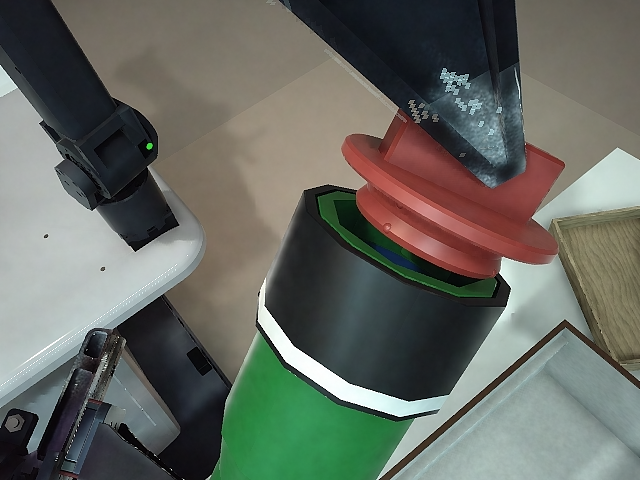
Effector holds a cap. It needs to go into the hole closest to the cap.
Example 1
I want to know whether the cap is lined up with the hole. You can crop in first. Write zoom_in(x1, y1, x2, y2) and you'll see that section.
zoom_in(270, 110, 570, 410)
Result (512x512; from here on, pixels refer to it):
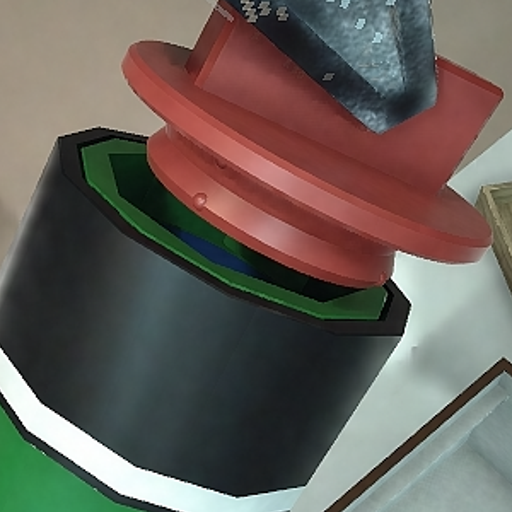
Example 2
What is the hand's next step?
Move the cap 3.2 mm to the left and 5.5 mm further from the camera. Then push it straight in.
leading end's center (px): (263, 211)
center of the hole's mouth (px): (235, 219)
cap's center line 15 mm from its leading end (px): (314, 124)
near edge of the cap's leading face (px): (245, 248)
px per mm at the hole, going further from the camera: 1.8
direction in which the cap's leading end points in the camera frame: [-0.42, 0.84, 0.35]
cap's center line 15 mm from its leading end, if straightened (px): (311, 123)
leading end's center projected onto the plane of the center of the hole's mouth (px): (248, 238)
